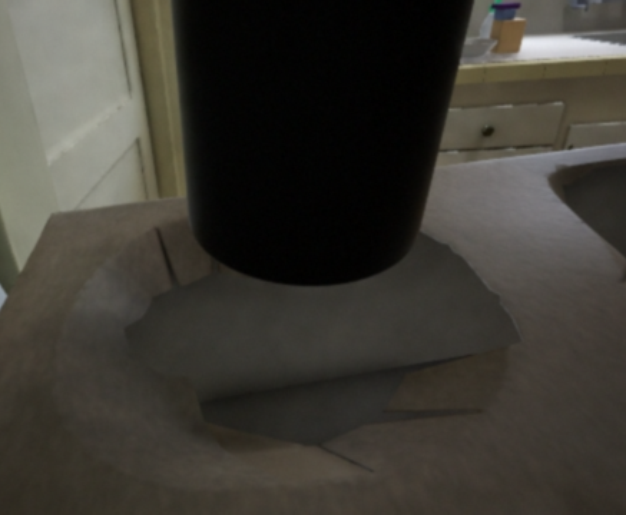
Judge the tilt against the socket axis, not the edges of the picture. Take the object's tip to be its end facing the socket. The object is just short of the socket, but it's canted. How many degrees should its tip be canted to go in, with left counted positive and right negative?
-4°

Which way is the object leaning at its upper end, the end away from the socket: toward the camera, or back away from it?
Toward the camera

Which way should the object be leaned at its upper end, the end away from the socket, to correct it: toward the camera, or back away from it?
Back away from it

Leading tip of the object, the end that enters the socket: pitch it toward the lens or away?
Toward the lens

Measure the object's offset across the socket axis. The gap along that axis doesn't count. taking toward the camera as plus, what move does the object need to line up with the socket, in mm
+4.5 mm

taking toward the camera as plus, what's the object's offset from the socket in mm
-4.5 mm

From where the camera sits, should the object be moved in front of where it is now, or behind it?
in front

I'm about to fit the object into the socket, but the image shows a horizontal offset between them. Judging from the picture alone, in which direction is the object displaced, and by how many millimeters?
Right, 5.8 mm.
